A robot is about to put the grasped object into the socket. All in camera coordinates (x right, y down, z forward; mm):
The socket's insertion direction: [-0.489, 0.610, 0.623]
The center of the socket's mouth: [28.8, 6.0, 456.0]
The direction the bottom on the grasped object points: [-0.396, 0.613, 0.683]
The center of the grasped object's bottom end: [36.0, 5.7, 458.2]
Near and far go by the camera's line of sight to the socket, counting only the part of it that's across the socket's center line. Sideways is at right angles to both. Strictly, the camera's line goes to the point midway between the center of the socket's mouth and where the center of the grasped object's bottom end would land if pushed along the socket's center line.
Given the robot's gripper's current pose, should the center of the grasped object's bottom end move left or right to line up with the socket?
Left
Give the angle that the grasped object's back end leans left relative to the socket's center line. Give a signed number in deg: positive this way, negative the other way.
3.9
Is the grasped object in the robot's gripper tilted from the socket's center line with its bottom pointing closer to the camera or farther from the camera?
Farther
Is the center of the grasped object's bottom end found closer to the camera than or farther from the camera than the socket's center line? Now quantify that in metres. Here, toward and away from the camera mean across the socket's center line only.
0.0051 m farther
